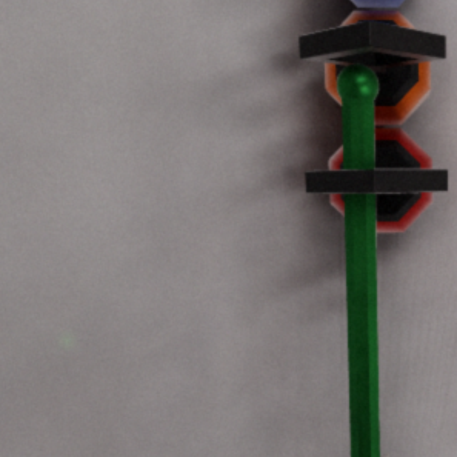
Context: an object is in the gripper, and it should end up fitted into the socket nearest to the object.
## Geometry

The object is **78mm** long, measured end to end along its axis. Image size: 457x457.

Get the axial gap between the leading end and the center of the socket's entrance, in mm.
1.1 mm
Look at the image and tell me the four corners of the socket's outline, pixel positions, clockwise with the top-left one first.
[327, 59], [371, 50], [419, 58], [375, 65]
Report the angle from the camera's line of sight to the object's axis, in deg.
82°
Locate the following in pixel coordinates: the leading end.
[357, 63]
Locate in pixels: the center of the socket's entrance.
[373, 58]
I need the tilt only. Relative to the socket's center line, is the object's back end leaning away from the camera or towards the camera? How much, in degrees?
0°
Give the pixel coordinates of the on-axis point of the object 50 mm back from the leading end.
[365, 440]
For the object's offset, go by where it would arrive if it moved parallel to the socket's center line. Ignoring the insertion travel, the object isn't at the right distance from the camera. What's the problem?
It's too close to the camera.
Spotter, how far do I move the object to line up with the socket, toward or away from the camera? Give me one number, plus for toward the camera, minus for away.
-2.9 mm
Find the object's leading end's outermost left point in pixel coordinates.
[337, 63]
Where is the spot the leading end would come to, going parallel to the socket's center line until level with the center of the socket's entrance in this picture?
[356, 54]
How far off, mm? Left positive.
2.1 mm
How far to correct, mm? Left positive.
-2.1 mm
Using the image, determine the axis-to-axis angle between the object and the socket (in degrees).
1°
